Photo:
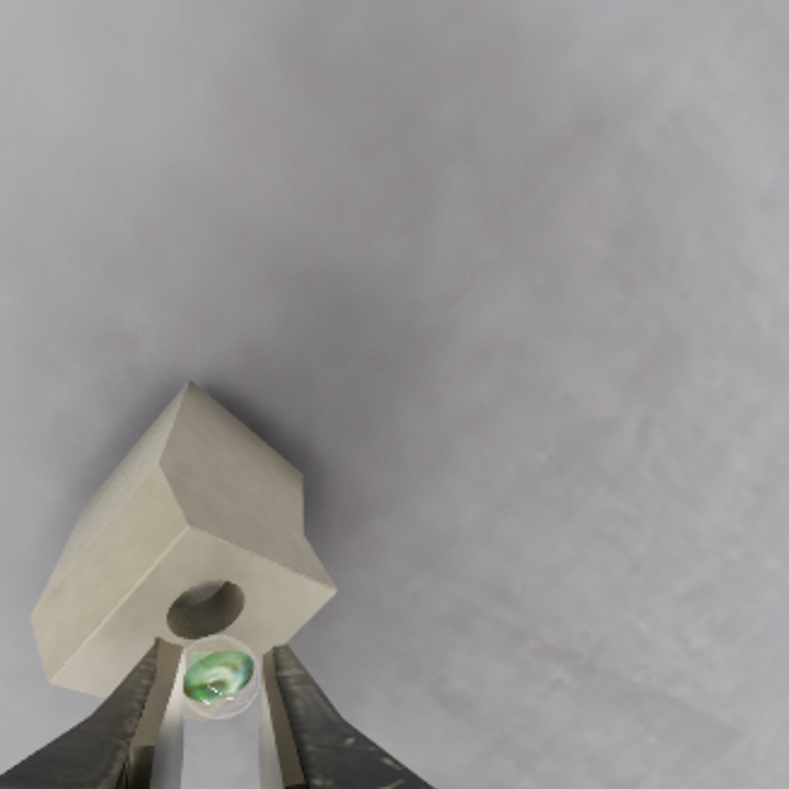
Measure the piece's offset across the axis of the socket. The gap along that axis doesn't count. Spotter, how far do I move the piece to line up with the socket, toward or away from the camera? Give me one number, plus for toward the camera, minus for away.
-1.7 mm
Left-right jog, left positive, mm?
-2.8 mm
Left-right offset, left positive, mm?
2.8 mm
